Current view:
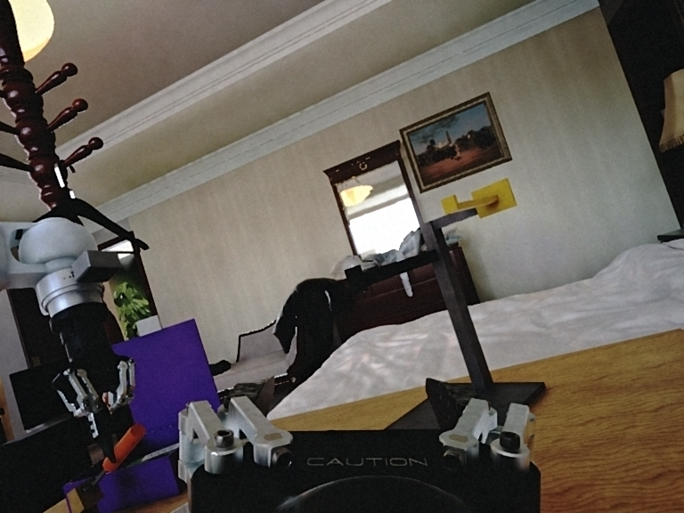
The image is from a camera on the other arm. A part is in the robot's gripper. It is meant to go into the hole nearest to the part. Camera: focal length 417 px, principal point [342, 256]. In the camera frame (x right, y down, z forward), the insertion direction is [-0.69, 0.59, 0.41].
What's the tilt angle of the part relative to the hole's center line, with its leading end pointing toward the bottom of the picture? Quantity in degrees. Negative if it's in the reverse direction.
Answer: 7

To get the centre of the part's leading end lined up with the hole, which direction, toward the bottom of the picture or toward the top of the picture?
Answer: Up

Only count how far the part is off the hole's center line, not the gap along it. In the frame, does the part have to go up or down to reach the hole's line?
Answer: It has to go up in the frame.
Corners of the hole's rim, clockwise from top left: [79, 488], [91, 481], [93, 485], [81, 492]
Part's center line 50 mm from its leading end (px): [106, 466]
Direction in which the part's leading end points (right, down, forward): [-0.63, 0.70, 0.34]
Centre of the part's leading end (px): [89, 487]

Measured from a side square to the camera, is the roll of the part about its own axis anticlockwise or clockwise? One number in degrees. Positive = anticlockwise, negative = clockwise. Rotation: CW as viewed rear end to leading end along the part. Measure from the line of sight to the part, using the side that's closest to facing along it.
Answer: -27
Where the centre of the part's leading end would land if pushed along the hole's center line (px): [87, 489]

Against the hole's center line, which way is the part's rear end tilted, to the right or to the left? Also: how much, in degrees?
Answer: Left, 5 degrees

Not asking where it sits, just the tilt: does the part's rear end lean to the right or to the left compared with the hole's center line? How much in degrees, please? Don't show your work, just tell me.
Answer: Left, 5 degrees
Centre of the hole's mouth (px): [86, 486]
